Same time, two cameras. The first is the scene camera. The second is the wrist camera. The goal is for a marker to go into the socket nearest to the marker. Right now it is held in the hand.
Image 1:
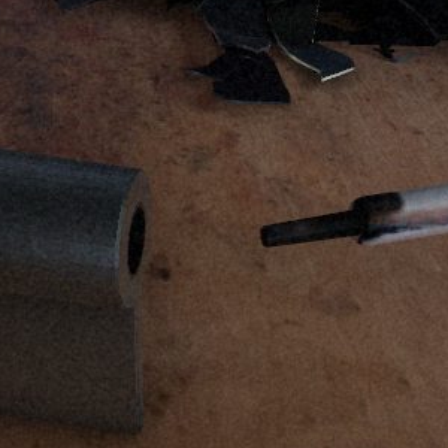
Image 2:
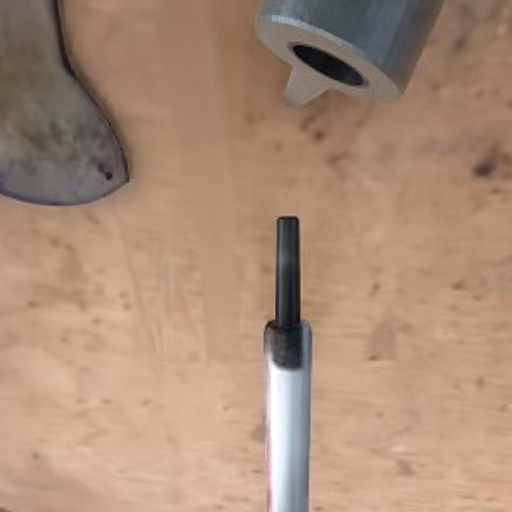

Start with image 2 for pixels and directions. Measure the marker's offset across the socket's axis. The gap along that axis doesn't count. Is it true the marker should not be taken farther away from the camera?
No
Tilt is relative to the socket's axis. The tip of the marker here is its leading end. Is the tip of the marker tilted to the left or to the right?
The tip is tilted to the left.
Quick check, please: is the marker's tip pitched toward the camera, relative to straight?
No
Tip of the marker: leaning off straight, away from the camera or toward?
Away
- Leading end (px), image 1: [261, 237]
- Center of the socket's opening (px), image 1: [136, 241]
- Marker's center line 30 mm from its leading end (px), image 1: [411, 213]
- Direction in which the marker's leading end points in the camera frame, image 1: [-0.96, 0.19, -0.20]
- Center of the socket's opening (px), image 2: [328, 66]
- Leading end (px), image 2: [288, 216]
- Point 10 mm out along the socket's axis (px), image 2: [302, 134]
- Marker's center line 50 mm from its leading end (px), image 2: [287, 467]
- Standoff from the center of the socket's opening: 22.3 mm
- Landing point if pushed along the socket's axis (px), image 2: [345, 69]
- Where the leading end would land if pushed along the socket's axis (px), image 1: [139, 219]
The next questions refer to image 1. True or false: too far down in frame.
False
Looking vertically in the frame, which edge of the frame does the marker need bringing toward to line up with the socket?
The bottom edge
